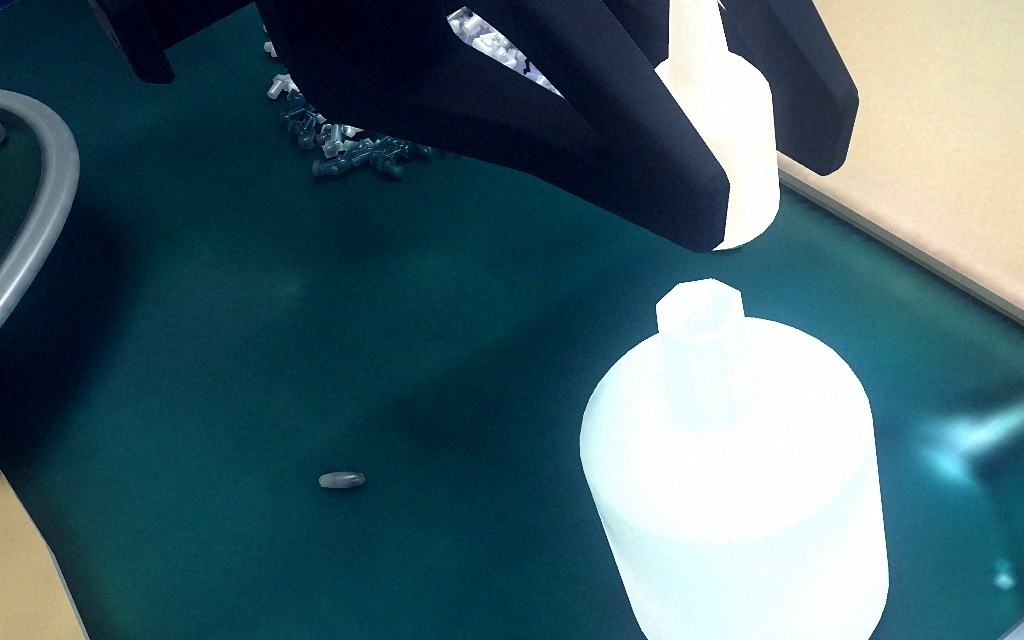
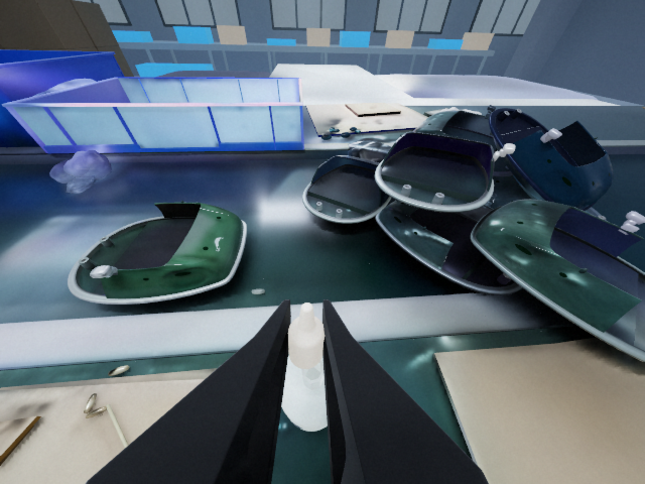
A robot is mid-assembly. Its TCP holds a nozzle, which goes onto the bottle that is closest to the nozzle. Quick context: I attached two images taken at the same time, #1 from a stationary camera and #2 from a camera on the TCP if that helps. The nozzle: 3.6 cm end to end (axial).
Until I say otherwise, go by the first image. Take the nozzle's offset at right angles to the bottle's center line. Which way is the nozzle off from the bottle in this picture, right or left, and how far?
Right, 4.3 mm

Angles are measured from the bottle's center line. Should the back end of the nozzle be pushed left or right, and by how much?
Left, 4°

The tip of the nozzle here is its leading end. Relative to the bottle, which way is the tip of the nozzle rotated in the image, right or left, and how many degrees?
Left, 4 degrees

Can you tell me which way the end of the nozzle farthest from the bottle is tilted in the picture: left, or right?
Right

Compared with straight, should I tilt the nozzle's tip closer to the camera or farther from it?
Closer to the camera.

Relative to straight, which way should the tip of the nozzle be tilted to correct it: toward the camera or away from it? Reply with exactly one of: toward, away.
toward

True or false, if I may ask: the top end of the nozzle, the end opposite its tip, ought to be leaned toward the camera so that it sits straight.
False

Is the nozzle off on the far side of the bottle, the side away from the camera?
No
